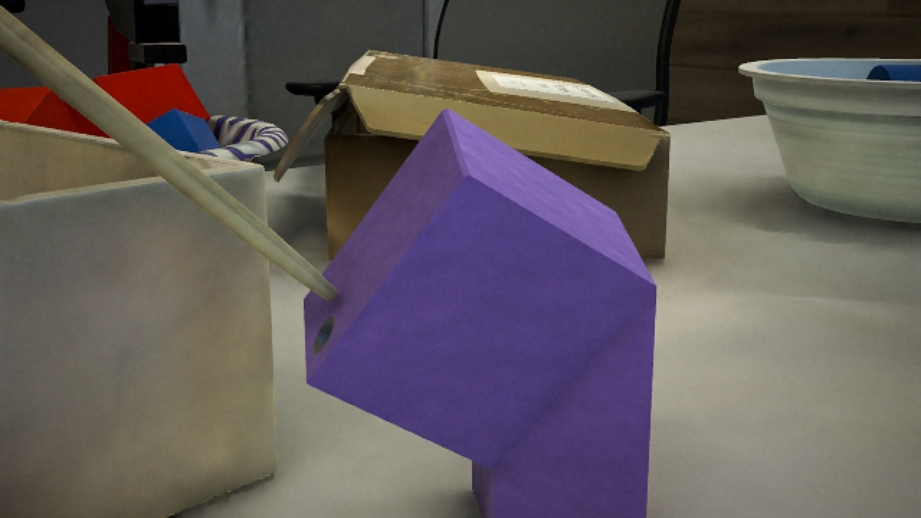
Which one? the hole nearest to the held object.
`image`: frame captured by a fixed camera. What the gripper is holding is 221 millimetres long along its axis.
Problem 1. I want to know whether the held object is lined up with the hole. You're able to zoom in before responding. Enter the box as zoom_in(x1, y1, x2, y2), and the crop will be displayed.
zoom_in(170, 170, 400, 400)
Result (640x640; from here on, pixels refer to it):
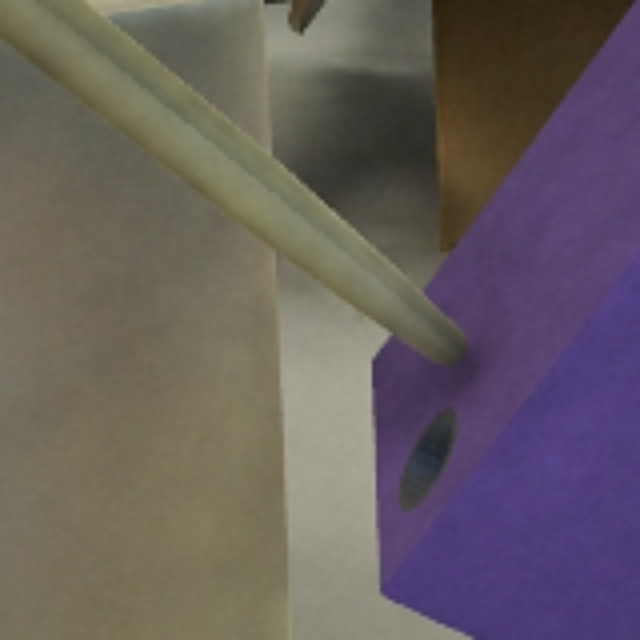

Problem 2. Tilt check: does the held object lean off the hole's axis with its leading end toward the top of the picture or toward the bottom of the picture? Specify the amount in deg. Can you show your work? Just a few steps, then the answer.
Leading end at (458, 354)
20 mm back along its center line: (195, 142)
If it were straight, that would be at (155, 201)
The difference has a component of 70.7 px toward the top of the picture
At about 17.89 px/mm, that's 70.7 / 17.89 = 4.0 mm
Its back end leans asin(4.0 / 20) = 12° that way, so its leading end points toward the bottom of the picture
Answer: down, 12°

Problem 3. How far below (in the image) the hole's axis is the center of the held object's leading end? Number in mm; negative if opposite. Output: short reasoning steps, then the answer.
Leading end at (458, 354), hole at (427, 459)
Gap along the axis ≈ 1.2 mm
Pushed straight in, it lands at (475, 363)
Its miss has a component of 107.4 px toward the top of the picture
Scale that way ≈ 17.14 px/mm
Offset = 107.4 / 17.14 = 6.3 mm
Answer: -6.3
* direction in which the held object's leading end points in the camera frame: [0.69, 0.61, 0.39]
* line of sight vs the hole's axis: 71°
